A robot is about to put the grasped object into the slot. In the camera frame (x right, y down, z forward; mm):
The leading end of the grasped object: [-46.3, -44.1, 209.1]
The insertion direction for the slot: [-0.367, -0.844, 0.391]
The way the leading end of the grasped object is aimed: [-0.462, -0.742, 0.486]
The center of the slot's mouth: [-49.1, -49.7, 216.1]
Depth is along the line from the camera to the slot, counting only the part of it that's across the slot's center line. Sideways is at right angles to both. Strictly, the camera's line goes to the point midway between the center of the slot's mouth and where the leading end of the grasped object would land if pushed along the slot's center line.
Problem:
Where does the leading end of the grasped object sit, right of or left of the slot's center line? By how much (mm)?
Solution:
left, 0.2 mm
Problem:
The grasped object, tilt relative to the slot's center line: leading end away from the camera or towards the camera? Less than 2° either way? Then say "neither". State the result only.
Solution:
away
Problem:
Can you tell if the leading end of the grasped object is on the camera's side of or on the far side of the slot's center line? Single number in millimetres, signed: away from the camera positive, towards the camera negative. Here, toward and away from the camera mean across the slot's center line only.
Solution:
-4.1
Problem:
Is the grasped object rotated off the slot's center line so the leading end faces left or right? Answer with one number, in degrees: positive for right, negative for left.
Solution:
-6
